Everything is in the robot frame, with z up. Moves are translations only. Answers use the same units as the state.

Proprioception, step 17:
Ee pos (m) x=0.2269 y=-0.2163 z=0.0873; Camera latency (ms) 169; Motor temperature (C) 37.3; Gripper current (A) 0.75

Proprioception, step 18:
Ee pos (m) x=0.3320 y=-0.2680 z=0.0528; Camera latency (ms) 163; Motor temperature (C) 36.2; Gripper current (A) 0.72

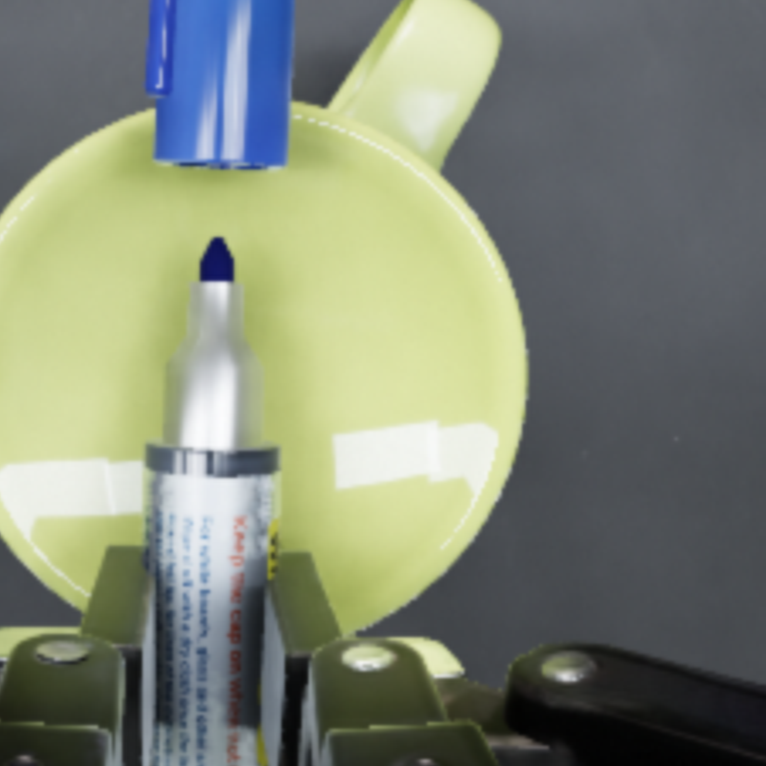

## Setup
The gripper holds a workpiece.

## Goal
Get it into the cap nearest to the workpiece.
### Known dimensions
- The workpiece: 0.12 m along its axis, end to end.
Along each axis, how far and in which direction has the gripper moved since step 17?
x=0.1051 y=-0.0517 z=-0.0345
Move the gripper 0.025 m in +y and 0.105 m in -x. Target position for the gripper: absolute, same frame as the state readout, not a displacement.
x=0.2270 y=-0.2430 z=0.0528
